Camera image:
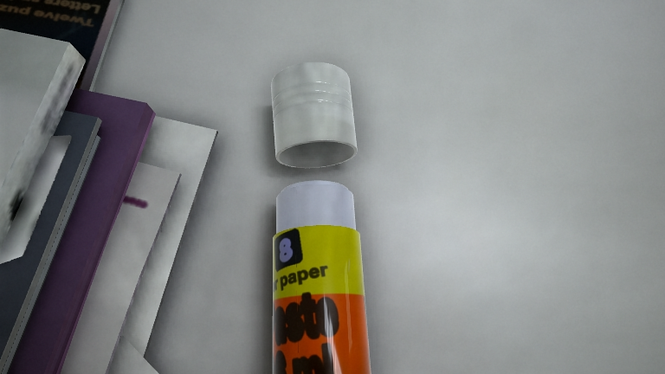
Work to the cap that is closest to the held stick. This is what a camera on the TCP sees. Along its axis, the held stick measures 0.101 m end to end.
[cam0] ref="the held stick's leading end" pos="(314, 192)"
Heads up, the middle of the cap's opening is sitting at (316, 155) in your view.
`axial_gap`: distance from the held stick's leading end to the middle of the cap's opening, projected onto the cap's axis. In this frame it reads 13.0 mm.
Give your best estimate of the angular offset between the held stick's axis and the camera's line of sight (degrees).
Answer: 69 degrees
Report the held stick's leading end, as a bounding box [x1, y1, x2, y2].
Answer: [279, 179, 349, 204]
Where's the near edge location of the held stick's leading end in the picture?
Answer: (313, 179)
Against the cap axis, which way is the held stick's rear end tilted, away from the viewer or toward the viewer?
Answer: Toward
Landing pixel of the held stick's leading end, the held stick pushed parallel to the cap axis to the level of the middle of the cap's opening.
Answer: (311, 157)
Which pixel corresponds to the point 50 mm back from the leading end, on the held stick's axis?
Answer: (320, 345)
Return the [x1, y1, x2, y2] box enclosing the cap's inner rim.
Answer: [278, 141, 354, 167]
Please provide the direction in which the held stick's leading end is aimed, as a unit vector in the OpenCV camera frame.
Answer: [-0.05, -0.93, 0.37]
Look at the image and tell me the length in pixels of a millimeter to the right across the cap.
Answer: 2.8
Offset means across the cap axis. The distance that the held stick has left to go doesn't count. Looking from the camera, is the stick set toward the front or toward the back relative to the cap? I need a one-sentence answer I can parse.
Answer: It is set toward the back.
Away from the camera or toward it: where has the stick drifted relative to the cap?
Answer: Away from it
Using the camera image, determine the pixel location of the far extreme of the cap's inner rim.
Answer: (317, 167)
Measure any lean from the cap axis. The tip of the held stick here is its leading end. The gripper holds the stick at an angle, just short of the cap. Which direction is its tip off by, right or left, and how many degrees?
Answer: Right, 2 degrees
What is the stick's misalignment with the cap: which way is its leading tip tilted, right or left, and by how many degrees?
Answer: Right, 2 degrees
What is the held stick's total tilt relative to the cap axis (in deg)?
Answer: 7 degrees
